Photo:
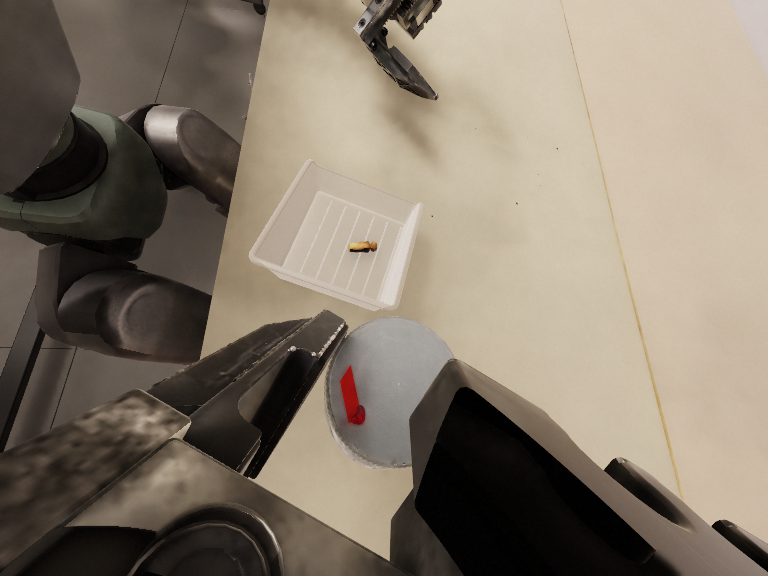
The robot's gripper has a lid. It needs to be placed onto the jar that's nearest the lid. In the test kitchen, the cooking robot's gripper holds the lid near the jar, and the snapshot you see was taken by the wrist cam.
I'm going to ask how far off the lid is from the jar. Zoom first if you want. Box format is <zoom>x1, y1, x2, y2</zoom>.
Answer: <zoom>240, 270, 520, 550</zoom>
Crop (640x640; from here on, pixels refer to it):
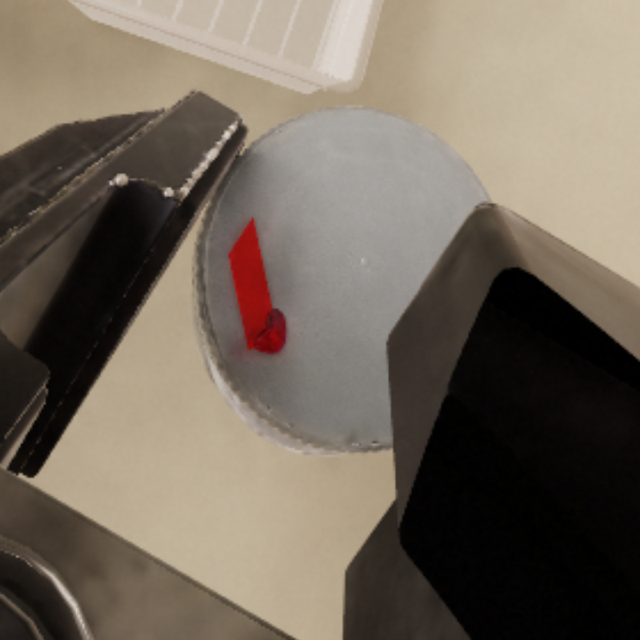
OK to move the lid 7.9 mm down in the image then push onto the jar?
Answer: Not yet. Swing the lid's rear end 3.3 degrees left and 7.6 degrees down in the image, pivoting on its leading end. Then make that move, and push it straight on.
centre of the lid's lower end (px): (348, 264)
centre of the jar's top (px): (341, 311)
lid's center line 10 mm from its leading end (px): (366, 260)
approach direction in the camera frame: [-0.18, 0.26, 0.95]
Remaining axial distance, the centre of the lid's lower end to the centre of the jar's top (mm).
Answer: Hard to tell from nearly end-on: roughly 0 to 11 mm. A side view would settle it.
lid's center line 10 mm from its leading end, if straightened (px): (362, 270)
